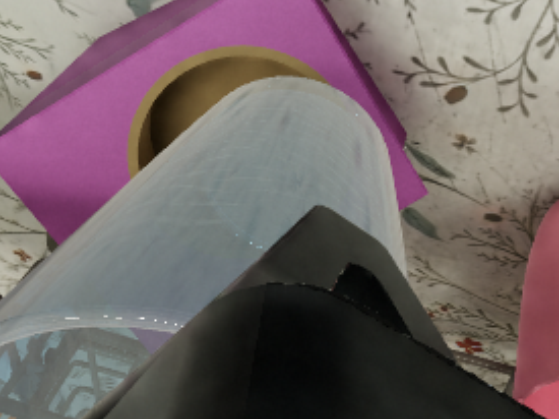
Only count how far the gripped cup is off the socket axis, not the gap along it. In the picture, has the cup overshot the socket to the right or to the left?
It has overshot to the right.
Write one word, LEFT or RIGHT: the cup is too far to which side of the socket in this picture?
RIGHT
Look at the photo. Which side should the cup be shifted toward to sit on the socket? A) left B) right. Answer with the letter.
A
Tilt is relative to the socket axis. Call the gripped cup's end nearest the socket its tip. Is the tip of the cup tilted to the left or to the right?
The tip is tilted to the right.
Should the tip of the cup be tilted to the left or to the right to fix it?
The tip should be tilted to the left.
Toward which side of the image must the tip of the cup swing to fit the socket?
Left
